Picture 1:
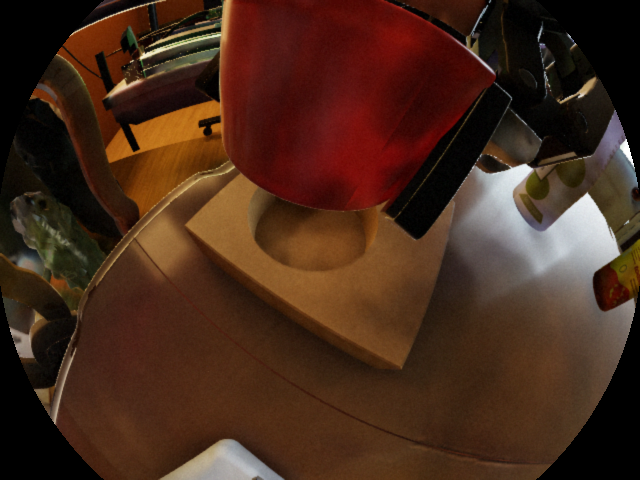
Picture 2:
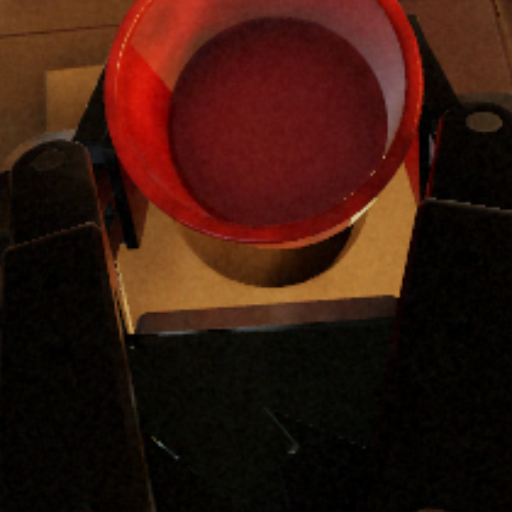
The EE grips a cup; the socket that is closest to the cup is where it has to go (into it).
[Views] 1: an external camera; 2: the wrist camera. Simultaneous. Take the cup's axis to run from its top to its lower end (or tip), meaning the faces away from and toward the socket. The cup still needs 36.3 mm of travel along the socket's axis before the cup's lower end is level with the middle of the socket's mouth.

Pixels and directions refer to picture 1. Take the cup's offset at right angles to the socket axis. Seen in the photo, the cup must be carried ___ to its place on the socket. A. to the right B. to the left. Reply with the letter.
A
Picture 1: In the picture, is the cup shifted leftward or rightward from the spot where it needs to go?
It's shifted leftward.
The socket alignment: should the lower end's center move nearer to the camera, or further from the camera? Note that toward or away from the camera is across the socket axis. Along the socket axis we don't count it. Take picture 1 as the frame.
further
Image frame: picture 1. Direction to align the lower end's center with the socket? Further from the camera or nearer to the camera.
further
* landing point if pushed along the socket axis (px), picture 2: (263, 163)
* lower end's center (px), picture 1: (319, 134)
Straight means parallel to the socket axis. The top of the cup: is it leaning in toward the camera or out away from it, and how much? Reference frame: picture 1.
In toward the camera, 3 degrees
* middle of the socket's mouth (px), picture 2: (269, 176)
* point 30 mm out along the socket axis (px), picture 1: (321, 146)
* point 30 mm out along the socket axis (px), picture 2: (279, 146)
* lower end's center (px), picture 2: (275, 122)
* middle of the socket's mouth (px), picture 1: (314, 209)
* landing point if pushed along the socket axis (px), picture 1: (310, 215)
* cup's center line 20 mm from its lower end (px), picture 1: (344, 66)
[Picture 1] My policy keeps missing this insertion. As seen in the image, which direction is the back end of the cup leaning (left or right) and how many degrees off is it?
Right, 10 degrees
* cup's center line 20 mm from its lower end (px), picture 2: (267, 98)
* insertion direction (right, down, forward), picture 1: [-0.09, 0.50, 0.86]
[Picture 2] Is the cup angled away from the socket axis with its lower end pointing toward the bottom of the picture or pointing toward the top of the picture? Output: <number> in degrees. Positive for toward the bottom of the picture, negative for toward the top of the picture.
-4
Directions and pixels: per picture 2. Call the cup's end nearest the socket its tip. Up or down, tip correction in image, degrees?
Down 4°
